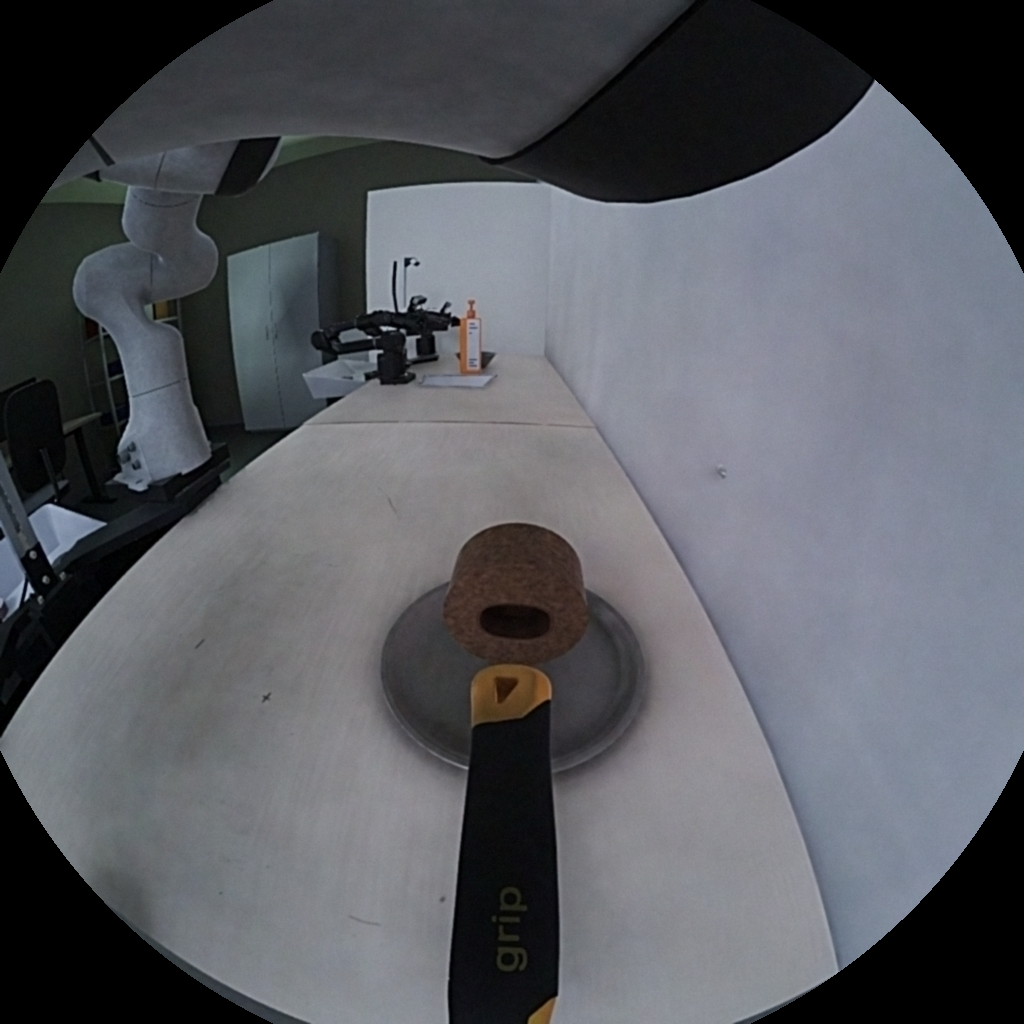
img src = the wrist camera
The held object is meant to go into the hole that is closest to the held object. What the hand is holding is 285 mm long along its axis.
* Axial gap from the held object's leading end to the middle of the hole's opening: 44 mm
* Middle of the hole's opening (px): (514, 622)
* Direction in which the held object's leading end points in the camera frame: [0.03, -0.40, 0.92]

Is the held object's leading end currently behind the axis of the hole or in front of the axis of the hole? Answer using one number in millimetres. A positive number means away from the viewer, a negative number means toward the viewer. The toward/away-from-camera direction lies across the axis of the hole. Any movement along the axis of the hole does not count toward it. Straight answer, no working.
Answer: -8

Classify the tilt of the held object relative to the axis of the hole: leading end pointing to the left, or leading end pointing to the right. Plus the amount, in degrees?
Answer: 1° left
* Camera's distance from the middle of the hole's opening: 22.6 cm

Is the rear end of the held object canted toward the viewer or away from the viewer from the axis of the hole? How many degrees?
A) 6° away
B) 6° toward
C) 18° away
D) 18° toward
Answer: B
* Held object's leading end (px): (511, 676)
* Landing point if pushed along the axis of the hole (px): (515, 613)

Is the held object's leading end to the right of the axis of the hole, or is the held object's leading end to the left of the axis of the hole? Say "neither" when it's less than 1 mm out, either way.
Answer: neither
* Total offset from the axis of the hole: 8 mm
